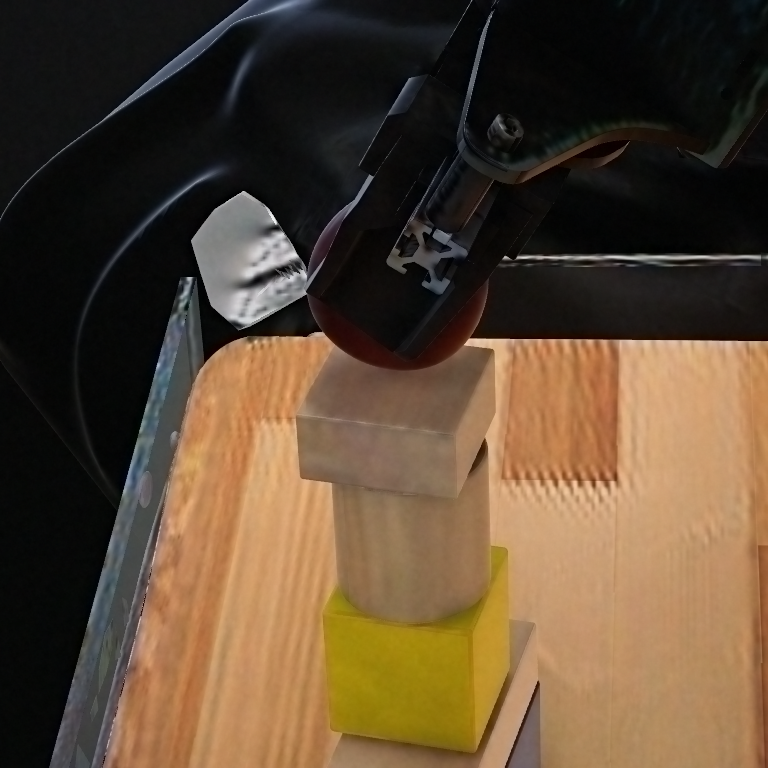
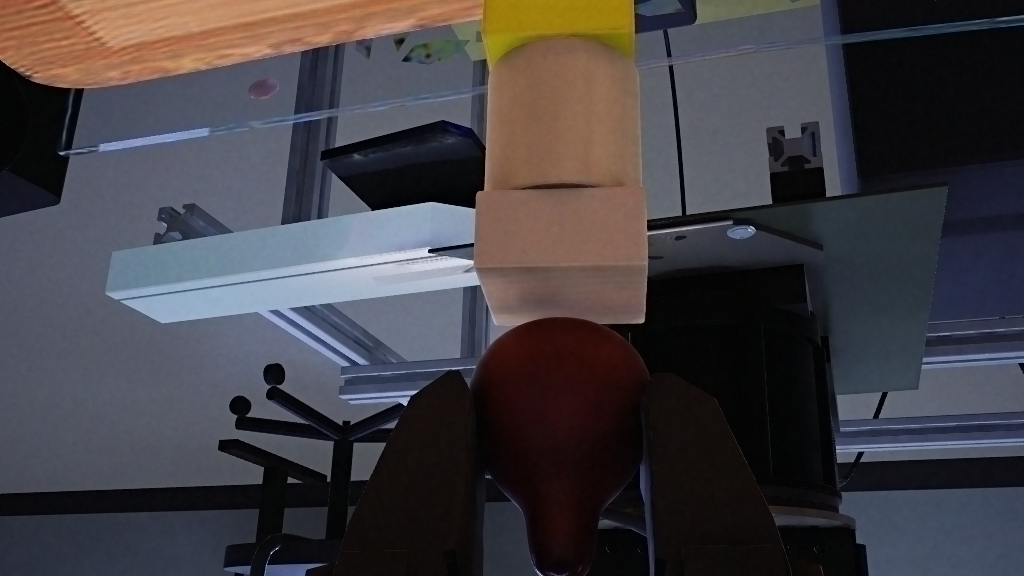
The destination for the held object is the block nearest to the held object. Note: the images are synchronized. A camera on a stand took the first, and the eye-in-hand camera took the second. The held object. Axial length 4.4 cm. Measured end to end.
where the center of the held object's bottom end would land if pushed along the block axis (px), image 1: (380, 374)
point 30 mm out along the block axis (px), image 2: (563, 463)
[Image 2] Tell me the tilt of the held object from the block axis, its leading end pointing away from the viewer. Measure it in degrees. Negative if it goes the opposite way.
21
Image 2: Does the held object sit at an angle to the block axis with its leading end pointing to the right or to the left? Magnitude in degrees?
left, 1°
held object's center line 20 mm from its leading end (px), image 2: (561, 448)
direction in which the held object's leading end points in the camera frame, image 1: [-0.30, 0.72, 0.63]
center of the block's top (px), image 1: (396, 379)
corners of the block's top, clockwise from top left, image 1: (341, 327), (496, 346), (455, 434), (293, 413)
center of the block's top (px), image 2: (564, 298)
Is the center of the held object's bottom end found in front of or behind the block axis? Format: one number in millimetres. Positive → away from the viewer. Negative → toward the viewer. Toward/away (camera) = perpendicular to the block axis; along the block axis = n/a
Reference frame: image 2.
3.4
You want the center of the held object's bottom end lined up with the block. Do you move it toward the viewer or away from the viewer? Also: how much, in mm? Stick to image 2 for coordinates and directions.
toward, 3.4 mm
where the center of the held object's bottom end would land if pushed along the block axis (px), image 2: (560, 304)
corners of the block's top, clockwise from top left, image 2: (471, 267), (649, 264), (645, 324), (493, 326)
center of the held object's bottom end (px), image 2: (560, 354)
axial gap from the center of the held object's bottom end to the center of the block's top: 9.6 mm
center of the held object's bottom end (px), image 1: (378, 330)
